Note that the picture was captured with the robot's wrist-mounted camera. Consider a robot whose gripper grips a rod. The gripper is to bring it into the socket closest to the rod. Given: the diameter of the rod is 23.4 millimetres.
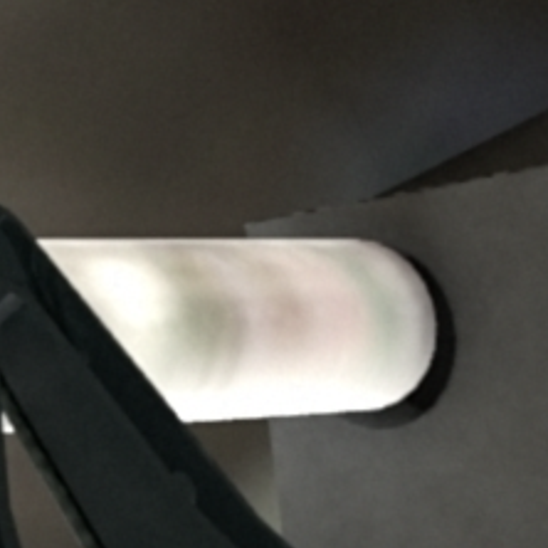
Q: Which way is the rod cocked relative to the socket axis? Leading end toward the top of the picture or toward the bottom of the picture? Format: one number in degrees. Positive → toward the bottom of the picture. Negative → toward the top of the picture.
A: 0

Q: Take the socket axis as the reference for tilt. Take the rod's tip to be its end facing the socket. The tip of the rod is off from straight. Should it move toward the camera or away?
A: toward

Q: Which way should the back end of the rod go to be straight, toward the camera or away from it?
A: Away from the camera, by 4°.
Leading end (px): (359,323)
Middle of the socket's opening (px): (371,334)
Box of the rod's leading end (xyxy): [287, 240, 438, 408]
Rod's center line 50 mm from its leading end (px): (147,329)
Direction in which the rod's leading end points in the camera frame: [0.66, 0.14, 0.74]
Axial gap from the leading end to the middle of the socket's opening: 2.5 mm
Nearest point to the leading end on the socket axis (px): (362,334)
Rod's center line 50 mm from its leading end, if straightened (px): (125,328)
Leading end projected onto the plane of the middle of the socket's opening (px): (369,323)
